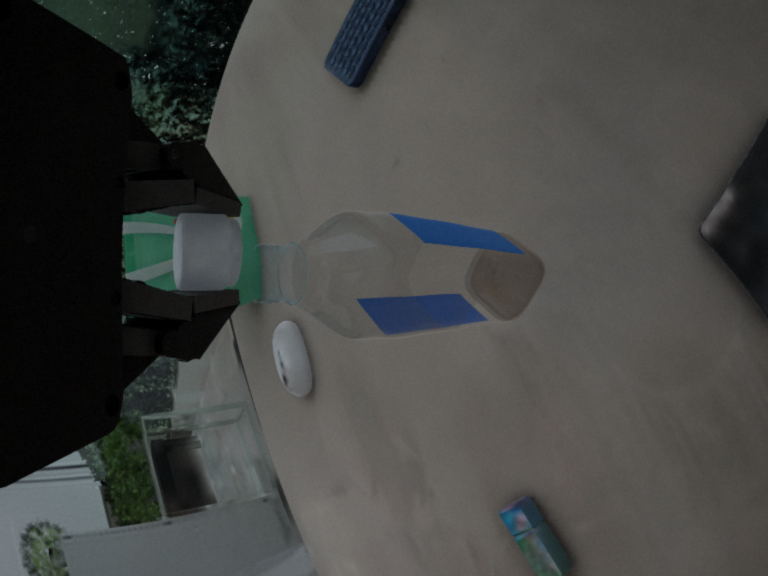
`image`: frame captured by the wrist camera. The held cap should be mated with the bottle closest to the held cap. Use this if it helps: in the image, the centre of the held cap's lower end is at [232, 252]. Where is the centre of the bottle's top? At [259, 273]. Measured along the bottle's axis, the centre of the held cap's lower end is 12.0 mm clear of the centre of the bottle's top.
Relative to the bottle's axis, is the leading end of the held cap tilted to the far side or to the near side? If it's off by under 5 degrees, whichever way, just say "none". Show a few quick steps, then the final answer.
If it were straight, the held cap would be seen about 73° from end-on
It's seen about 74° from end-on
Its rear end leans 74 - 73 = 1° to the far side, so its leading end points to the near side
Answer: none

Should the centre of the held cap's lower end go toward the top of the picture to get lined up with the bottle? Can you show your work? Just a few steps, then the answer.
Leading end at [232, 252], bottle at [259, 273]
Gap along the axis ≈ 12.0 mm
Pushed straight on, it lands at [258, 253]
Its miss has a component of 20.7 px toward the top of the picture
Scale that way ≈ 2.28 px/mm
Offset = 20.7 / 2.28 = 9.1 mm
Answer: No

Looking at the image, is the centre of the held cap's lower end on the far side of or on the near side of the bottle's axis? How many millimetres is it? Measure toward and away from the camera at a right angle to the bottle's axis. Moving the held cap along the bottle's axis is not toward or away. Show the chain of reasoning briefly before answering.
Leading end at [232, 252], bottle at [259, 273]
Gap along the axis ≈ 12.0 mm
Pushed straight on, it lands at [258, 253]
Its miss has a component of 1.1 px to the far side
Scale that way ≈ 0.81 px/mm
Offset = 1.1 / 0.81 = 1.4 mm
Answer: 1.4 mm to the far side
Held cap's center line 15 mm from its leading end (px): [199, 251]
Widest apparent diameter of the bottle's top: 61 px
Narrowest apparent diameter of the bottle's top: 22 px
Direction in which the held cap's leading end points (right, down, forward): [0.78, -0.02, 0.63]
